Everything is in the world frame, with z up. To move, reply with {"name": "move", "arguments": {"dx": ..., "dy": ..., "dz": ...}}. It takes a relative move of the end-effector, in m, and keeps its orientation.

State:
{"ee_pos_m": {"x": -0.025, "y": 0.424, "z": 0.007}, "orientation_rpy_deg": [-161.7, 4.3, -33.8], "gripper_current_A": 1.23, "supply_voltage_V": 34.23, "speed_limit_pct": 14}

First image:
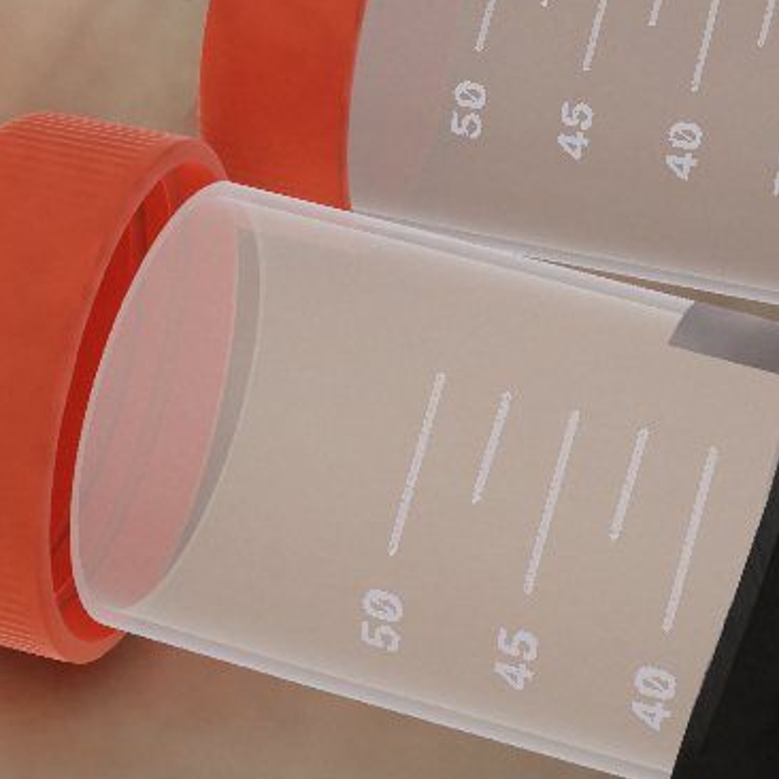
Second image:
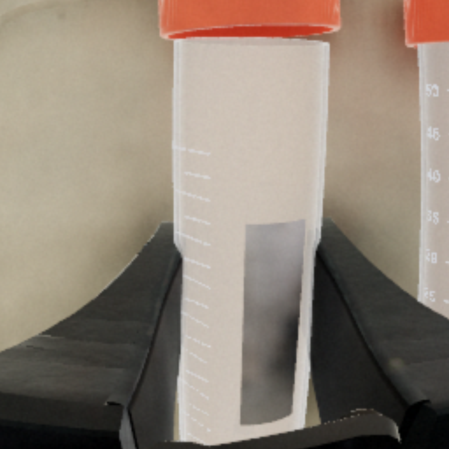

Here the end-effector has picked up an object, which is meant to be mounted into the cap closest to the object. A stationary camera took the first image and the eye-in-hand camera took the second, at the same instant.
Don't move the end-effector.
{"name": "move", "arguments": {"dx": 0.000, "dy": 0.000, "dz": 0.000}}
